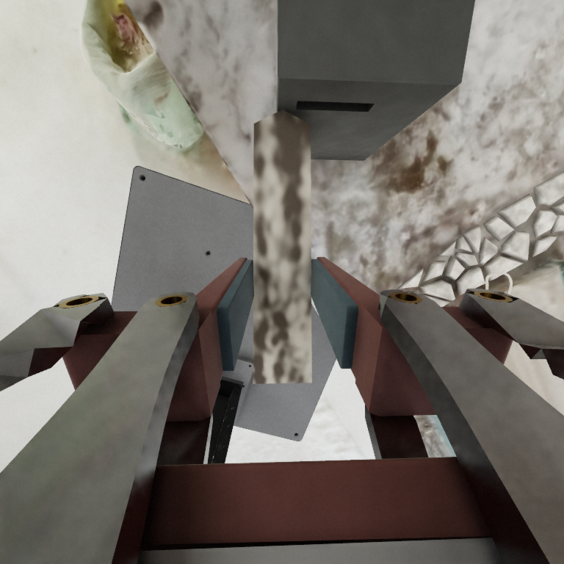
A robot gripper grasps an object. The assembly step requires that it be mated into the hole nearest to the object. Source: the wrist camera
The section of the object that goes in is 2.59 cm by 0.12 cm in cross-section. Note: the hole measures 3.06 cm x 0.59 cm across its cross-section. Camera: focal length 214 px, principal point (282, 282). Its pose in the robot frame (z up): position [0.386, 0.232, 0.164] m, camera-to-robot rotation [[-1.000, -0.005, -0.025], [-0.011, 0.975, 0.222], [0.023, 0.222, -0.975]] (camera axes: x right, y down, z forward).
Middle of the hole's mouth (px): (334, 106)
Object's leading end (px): (282, 110)
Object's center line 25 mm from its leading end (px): (282, 176)
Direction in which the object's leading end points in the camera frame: [0.00, -0.95, -0.30]
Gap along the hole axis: 0.2 mm
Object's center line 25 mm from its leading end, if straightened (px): (281, 175)
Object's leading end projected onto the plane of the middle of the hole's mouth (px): (282, 109)

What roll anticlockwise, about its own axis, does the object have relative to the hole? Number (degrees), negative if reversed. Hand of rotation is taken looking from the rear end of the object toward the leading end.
1.0

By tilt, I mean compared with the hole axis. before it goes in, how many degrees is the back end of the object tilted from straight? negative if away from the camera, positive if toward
-4.7°

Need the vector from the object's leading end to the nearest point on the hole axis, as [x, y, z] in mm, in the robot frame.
[-21.0, 0.0, 3.3]

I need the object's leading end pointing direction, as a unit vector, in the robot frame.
[0.01, -1.00, 0.08]

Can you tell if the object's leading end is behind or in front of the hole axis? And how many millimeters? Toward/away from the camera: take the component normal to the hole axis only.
Behind, 0.7 mm

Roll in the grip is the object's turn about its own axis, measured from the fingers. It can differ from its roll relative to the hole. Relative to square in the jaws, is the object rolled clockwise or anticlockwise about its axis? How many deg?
Anticlockwise, 0.1°

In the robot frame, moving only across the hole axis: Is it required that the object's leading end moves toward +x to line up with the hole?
No
